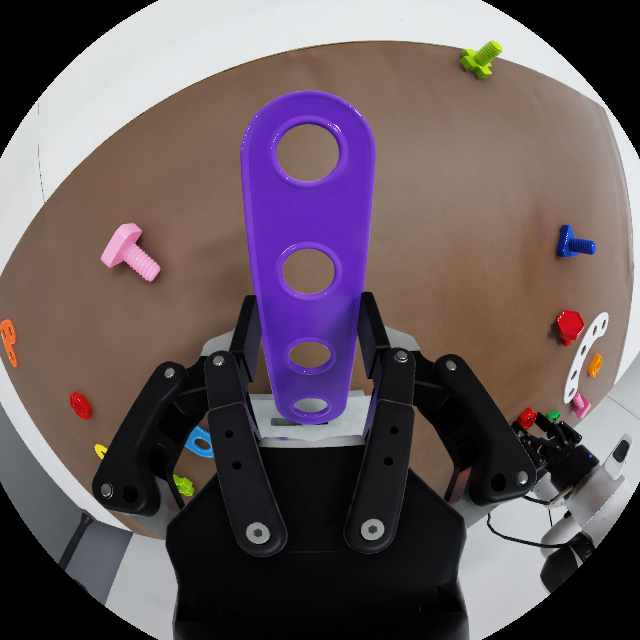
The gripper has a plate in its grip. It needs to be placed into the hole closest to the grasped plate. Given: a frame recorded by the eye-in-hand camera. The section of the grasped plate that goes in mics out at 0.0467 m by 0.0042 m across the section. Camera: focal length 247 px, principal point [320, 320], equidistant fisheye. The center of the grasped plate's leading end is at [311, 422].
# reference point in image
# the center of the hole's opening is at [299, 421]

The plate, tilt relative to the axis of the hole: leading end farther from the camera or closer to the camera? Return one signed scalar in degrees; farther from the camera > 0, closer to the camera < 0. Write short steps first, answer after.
Leading end at [311, 422]
50 mm back along its center line: [310, 385]
If it were straight, that would be at [308, 390]
The difference has a component of 4.8 px farther from the camera
At about 1.28 px/mm, that's 4.8 / 1.28 = 3.8 mm
Its back end leans asin(3.8 / 50) = 4° that way, so its leading end points closer to the camera
Answer: -4
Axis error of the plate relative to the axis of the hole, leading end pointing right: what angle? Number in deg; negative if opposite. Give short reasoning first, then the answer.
Leading end at [311, 422]
50 mm back along its center line: [310, 385]
If it were straight, that would be at [308, 390]
The difference has a component of 2.4 px right
At about 1.54 px/mm, that's 2.4 / 1.54 = 1.6 mm
Its back end leans asin(1.6 / 50) = 2° that way, so its leading end points left
Answer: -2
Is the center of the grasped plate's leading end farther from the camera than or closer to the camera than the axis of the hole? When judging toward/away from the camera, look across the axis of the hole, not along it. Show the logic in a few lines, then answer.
Leading end at [311, 422], hole at [299, 421]
Gap along the axis ≈ 11.3 mm
Pushed straight in, it lands at [311, 428]
Its miss has a component of 8.1 px closer to the camera
Scale that way ≈ 1.04 px/mm
Offset = 8.1 / 1.04 = 7.8 mm
Answer: Closer
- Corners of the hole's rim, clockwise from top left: [270, 417], [328, 416], [328, 424], [270, 425]
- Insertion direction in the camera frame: [0.00, 0.75, 0.66]
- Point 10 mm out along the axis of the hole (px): [298, 416]
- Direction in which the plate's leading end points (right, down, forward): [-0.02, 0.80, 0.60]
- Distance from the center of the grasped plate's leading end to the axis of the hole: 12.6 mm
